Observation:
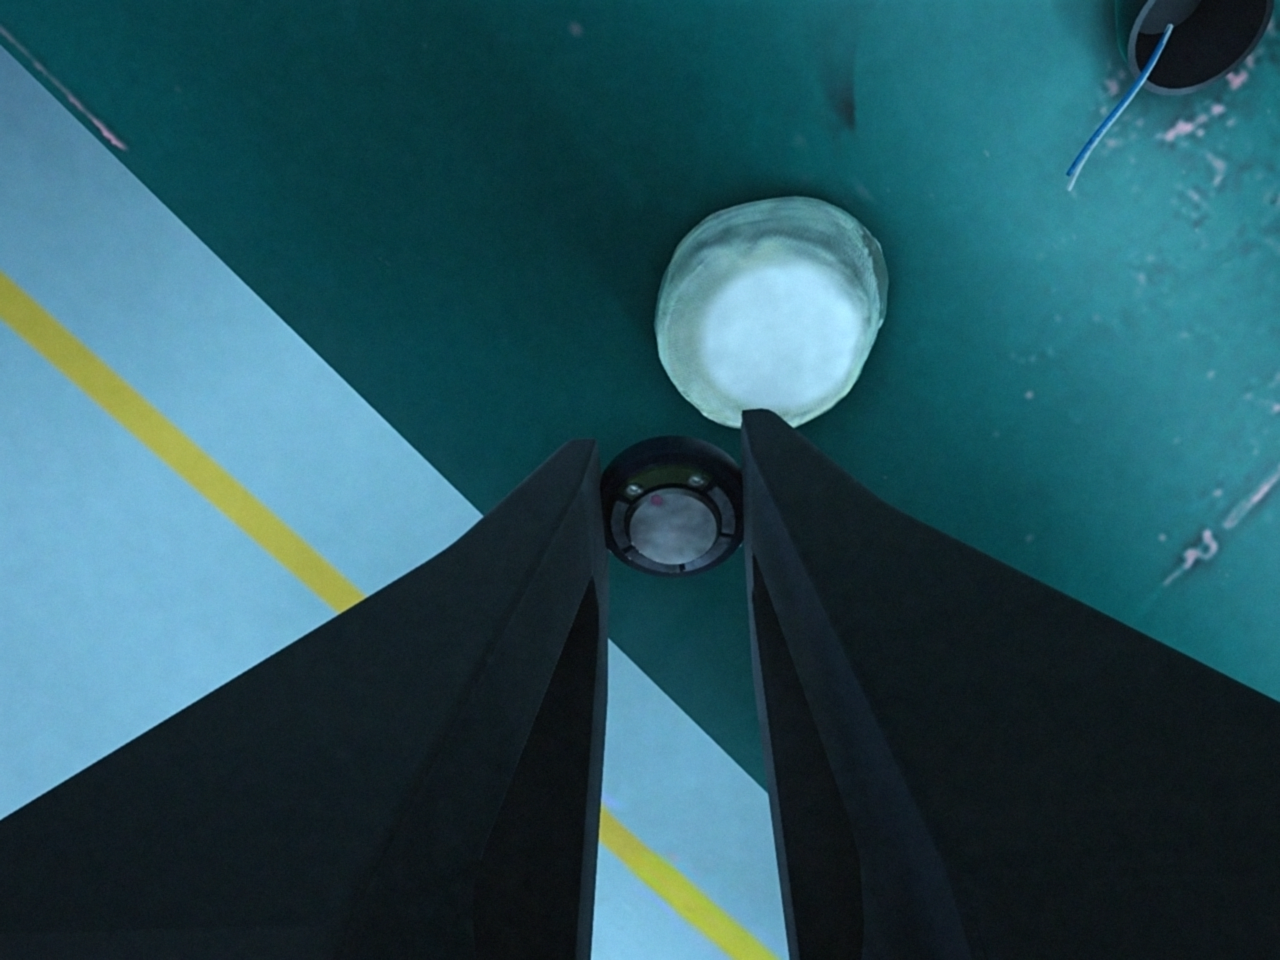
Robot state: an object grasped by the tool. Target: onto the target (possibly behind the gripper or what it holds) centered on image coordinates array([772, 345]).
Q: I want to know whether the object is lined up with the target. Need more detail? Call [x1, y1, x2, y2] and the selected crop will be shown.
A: [450, 170, 1000, 720]
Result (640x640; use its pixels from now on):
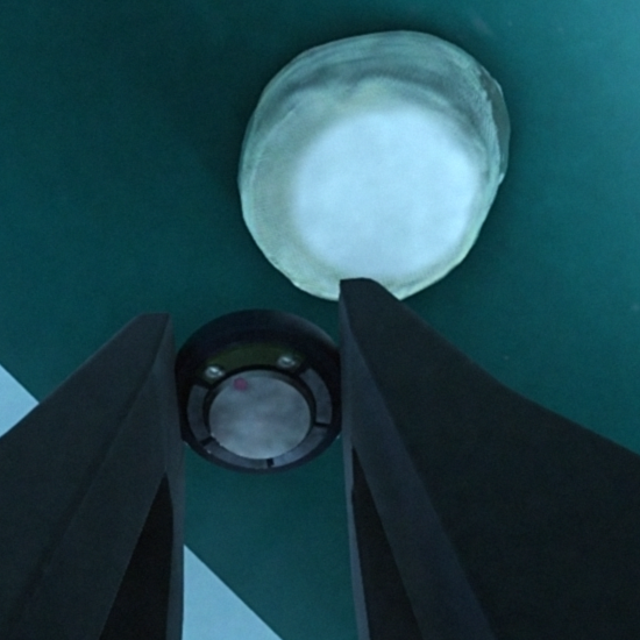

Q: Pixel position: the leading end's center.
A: [259, 385]

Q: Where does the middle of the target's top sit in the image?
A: [374, 204]

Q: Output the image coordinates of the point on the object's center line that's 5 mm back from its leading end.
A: [259, 418]

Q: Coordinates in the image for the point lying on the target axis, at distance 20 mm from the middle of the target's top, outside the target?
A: [393, 304]

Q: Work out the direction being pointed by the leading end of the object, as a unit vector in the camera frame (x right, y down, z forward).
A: [0.02, -0.55, 0.83]

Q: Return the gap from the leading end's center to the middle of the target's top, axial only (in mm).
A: 14.9 mm

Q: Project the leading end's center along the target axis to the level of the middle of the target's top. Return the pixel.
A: [259, 306]

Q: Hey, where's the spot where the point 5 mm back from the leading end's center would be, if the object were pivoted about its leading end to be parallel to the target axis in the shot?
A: [259, 416]

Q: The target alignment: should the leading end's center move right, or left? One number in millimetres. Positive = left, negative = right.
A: -11.7

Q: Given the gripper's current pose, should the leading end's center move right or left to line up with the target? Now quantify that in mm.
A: Right, 11.7 mm

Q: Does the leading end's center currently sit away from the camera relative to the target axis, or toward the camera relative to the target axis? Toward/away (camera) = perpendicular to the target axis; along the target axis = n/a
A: Away

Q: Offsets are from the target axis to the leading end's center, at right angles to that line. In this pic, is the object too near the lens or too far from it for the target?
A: Too far

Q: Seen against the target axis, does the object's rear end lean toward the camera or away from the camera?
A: Away
